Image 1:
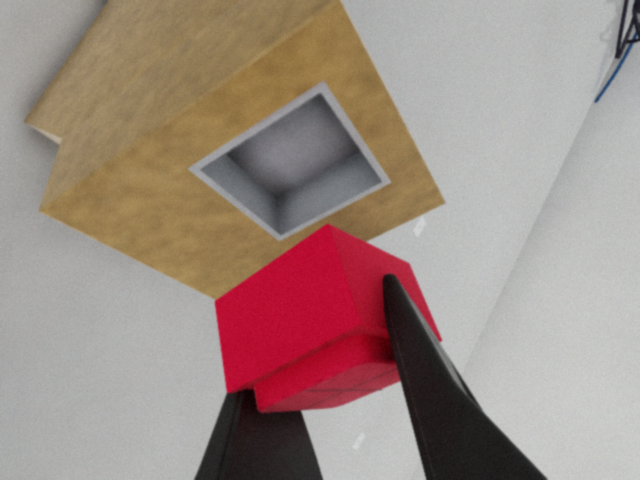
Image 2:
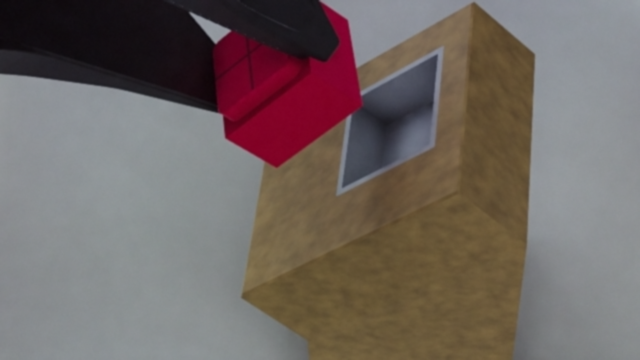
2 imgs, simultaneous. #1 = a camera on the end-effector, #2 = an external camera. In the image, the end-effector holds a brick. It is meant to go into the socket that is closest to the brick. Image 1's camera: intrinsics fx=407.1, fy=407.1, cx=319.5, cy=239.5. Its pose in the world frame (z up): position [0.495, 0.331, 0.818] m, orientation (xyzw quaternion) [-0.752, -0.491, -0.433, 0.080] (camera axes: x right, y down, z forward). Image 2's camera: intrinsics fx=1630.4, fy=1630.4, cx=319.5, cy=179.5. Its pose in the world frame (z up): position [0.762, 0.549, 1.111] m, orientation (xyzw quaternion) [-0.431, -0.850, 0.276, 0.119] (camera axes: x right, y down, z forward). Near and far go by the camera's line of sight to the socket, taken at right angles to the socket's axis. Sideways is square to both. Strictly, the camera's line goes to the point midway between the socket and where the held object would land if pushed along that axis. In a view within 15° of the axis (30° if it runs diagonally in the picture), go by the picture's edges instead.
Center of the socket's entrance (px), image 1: (297, 176)
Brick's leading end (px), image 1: (316, 280)
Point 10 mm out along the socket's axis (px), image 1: (303, 205)
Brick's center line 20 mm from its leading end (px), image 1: (342, 369)
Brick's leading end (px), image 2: (312, 93)
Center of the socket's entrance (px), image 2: (389, 121)
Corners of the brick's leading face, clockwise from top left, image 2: (266, 82), (348, 19), (363, 106), (276, 168)
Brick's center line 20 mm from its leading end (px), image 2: (259, 60)
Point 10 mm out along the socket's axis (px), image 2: (365, 102)
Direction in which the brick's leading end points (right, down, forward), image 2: [0.69, 0.40, 0.60]
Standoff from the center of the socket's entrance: 26 mm
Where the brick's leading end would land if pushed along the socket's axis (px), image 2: (378, 143)
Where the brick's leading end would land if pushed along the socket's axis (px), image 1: (299, 196)
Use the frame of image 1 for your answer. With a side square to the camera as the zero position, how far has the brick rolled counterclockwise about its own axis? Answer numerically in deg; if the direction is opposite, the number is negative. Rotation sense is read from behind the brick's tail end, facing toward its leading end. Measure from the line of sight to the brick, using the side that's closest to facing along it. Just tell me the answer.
33
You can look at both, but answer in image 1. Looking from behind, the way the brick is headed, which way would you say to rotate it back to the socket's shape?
Clockwise.
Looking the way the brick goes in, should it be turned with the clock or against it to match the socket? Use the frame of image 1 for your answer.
With it
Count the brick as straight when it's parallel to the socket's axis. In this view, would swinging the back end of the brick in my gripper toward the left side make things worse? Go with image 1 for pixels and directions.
No
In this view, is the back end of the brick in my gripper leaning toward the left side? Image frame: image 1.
No
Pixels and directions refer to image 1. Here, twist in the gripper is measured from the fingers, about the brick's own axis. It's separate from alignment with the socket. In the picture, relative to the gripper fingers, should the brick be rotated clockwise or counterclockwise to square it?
It should be rotated clockwise.
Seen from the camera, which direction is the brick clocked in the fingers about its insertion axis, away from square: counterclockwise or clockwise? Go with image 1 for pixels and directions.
counterclockwise
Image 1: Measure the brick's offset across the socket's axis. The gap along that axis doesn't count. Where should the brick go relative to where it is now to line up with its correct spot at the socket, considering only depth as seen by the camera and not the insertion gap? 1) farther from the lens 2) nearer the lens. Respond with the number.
2
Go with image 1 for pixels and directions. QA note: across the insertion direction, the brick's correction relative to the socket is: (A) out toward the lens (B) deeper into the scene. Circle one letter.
A
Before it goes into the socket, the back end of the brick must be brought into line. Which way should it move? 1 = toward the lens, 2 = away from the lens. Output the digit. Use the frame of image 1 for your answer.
1
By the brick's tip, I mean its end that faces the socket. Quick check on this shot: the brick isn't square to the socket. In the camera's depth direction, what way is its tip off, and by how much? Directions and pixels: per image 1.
Toward the camera, 6°
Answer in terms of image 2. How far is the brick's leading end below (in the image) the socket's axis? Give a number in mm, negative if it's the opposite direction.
7
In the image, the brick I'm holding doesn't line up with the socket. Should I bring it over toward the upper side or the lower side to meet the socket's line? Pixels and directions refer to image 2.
upper
